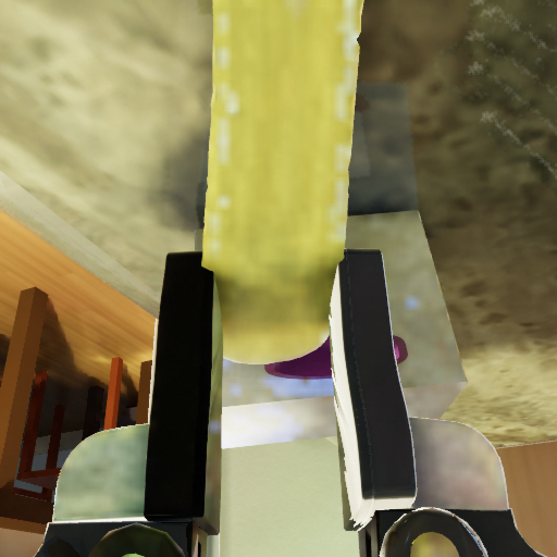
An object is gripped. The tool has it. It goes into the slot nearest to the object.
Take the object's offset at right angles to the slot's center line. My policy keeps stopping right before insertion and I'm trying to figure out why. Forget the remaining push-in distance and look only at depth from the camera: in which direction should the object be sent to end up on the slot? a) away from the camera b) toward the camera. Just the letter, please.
a

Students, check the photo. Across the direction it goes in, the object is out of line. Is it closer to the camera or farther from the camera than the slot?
Closer

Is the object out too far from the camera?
No

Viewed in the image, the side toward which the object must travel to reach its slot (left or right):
Right

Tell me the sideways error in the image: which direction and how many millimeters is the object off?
Left, 13.5 mm
